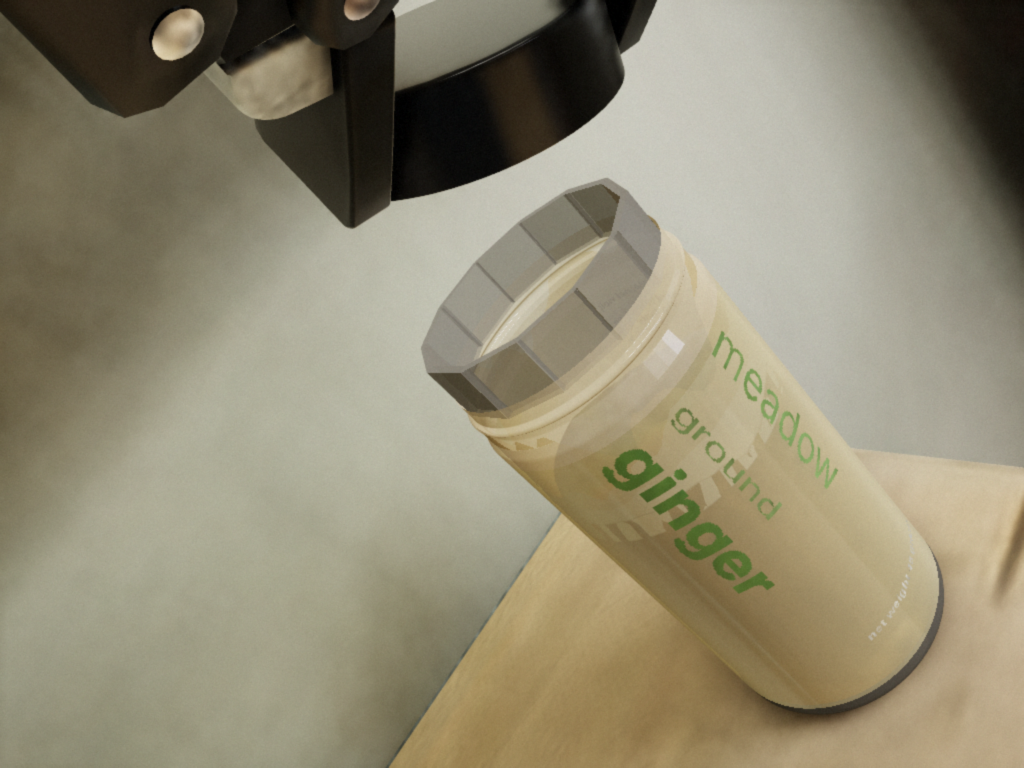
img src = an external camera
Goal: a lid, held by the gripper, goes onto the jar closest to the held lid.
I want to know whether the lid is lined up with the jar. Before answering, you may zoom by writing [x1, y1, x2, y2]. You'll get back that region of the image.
[240, 0, 870, 630]
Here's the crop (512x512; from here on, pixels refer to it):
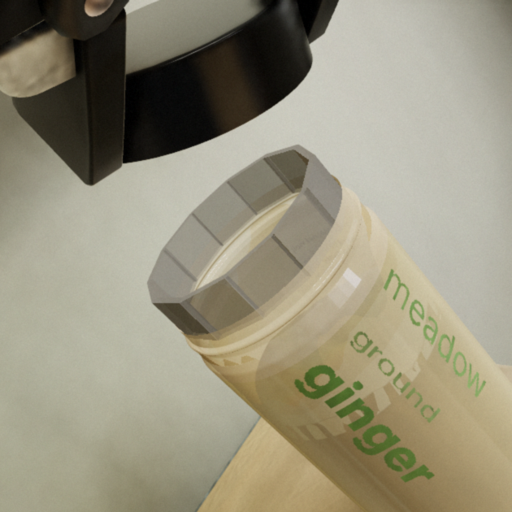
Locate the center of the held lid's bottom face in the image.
[189, 98]
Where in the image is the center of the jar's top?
[226, 222]
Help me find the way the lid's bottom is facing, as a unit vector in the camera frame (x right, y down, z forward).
[0.33, 0.76, 0.56]
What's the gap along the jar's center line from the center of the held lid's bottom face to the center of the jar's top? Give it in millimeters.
21 mm
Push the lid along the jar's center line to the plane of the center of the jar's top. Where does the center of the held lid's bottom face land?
[257, 177]
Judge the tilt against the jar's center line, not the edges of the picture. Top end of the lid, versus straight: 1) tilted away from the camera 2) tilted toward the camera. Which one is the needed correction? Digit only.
1
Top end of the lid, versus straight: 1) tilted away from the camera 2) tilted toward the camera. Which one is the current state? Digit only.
2
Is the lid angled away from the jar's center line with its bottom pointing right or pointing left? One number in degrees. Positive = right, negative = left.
-19.4
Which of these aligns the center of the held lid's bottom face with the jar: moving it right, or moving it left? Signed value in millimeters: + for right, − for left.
-11
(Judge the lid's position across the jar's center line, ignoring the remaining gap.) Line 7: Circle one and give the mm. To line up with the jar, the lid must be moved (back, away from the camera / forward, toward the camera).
Forward, toward the camera, 8 mm
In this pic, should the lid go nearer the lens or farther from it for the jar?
Nearer
